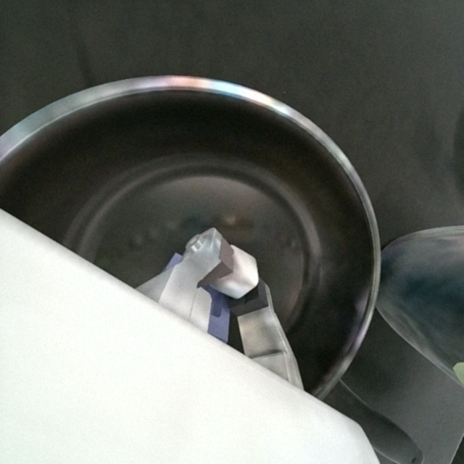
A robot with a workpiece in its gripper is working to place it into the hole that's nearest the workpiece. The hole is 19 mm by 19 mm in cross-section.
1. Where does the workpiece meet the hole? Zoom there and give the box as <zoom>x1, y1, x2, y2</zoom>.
<zoom>170, 230, 270, 330</zoom>
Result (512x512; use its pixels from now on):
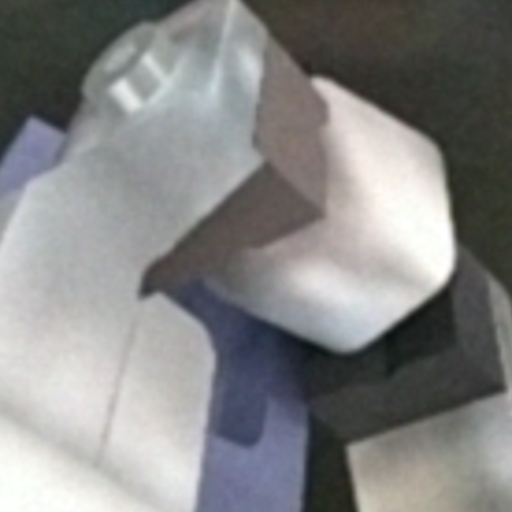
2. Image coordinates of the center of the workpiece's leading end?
[276, 259]
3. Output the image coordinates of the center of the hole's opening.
[200, 336]
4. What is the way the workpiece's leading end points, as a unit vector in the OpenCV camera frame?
[-0.58, 0.66, 0.48]
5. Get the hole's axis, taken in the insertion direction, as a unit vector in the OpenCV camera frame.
[-0.59, 0.67, 0.45]
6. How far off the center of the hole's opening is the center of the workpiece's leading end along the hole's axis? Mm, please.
13.4 mm
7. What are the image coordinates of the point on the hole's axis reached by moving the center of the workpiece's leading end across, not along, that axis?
[268, 272]
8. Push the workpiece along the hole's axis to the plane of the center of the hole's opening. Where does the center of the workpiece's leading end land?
[209, 323]
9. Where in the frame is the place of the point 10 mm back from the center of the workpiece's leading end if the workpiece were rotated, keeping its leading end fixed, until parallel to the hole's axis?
[333, 206]
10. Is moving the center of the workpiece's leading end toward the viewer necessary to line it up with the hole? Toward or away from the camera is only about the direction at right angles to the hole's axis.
yes
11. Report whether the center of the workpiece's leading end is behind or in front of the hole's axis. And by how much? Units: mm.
behind, 2.2 mm
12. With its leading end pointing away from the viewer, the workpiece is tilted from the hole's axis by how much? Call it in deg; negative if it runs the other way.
+1.6
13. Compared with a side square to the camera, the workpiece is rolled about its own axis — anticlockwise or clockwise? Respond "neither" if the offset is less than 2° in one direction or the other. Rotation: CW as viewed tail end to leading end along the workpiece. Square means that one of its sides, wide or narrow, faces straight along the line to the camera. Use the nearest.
anticlockwise
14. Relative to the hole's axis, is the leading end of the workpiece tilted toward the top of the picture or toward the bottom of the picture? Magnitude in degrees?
up, 0.8°
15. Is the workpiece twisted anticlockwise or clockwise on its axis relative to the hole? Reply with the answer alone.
anticlockwise
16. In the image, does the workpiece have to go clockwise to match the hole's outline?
Yes.
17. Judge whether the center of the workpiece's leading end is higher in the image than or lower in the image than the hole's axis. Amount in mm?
higher, 0.4 mm
